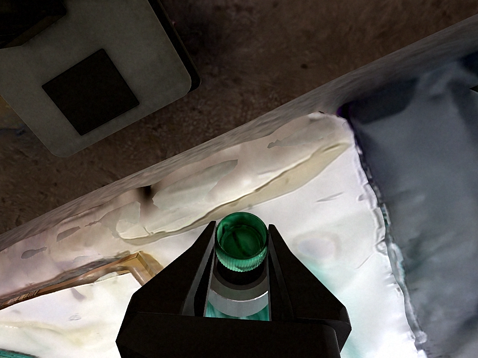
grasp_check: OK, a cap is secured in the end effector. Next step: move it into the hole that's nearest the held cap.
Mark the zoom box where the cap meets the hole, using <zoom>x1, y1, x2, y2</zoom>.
<zoom>160, 190, 290, 320</zoom>
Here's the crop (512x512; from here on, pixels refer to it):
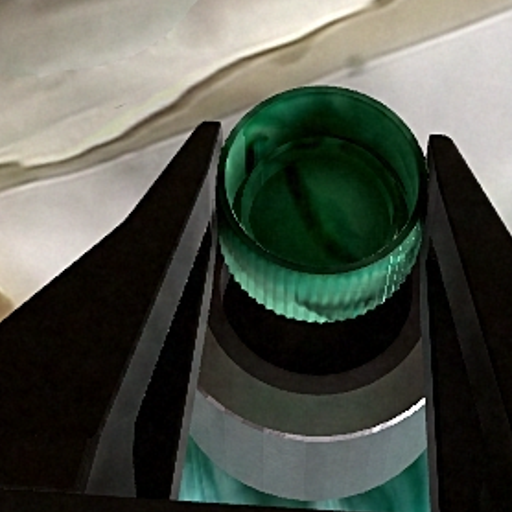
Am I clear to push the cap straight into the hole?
No. Tilt the cap's back end 5 degrees away from the camera, pivoting on its leading end. Shift the cap 3 mm away from the camera. Then push it straight in.
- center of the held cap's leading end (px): (319, 226)
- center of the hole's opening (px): (316, 281)
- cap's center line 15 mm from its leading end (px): (322, 181)
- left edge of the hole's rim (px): (220, 274)
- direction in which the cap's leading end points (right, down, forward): [-0.02, 0.62, 0.78]
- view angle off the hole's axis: 28 degrees
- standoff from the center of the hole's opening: 23 mm
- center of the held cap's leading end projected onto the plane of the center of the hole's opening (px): (314, 297)
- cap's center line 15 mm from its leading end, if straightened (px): (322, 173)
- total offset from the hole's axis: 3 mm
